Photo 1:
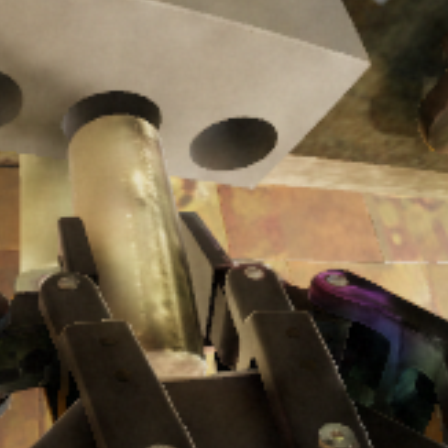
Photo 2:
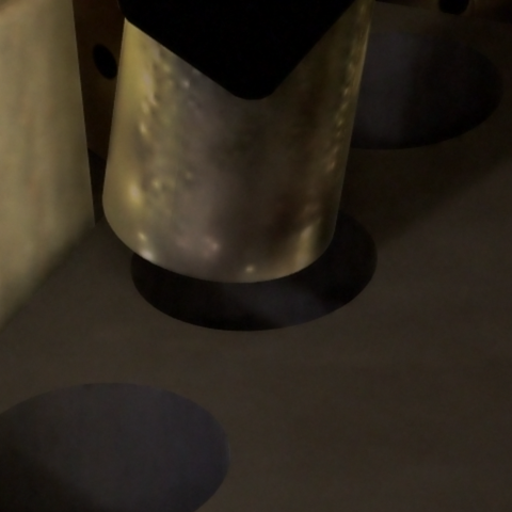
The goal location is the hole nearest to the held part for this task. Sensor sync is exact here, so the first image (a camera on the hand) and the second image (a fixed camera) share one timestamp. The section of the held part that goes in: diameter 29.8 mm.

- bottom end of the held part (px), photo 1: [114, 149]
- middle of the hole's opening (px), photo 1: [112, 123]
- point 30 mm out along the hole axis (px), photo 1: [120, 205]
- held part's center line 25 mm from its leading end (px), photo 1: [124, 209]
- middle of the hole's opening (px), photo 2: [253, 260]
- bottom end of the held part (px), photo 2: [218, 215]
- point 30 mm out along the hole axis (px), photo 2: [240, 56]
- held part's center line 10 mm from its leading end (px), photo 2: [228, 150]
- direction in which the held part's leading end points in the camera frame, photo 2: [-0.13, 0.78, 0.61]
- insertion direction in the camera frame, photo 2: [0.05, 0.81, 0.58]
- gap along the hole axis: 7.0 mm
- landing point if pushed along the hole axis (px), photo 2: [221, 261]
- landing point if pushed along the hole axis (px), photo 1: [112, 131]
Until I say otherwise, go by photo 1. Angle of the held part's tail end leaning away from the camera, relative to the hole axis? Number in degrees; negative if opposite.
-10
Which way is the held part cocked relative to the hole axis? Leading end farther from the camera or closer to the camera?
farther
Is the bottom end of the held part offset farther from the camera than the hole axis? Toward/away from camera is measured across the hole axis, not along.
yes
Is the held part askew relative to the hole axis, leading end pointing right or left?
left
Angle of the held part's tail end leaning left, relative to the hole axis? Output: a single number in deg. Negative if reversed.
-3
